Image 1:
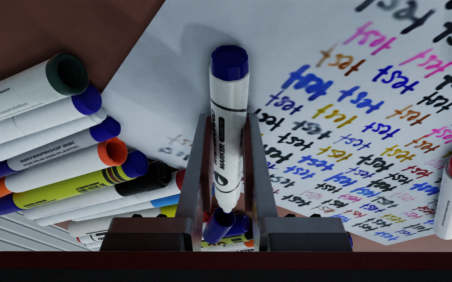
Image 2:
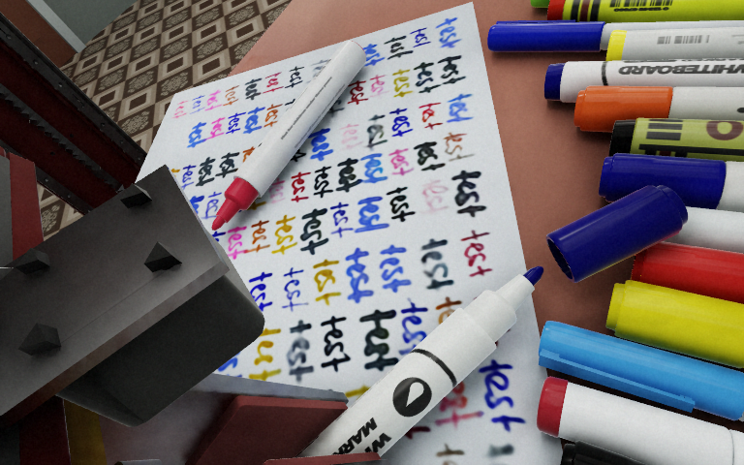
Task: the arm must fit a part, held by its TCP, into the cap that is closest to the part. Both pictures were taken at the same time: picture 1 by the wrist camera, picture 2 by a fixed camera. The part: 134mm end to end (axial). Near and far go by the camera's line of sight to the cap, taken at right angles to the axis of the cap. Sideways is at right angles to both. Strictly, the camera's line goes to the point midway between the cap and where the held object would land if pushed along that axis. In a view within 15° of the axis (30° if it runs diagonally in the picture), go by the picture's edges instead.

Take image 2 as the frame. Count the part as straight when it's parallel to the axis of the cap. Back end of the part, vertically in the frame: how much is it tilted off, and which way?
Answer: 16°, down
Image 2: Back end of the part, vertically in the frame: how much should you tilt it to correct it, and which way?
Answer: 16°, up
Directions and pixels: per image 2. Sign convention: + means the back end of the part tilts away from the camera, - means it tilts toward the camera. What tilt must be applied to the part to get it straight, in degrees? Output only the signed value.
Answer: +9
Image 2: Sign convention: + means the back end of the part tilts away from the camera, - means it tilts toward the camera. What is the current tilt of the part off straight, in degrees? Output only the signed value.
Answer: -9
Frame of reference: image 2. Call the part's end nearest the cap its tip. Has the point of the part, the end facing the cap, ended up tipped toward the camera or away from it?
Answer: Away from it
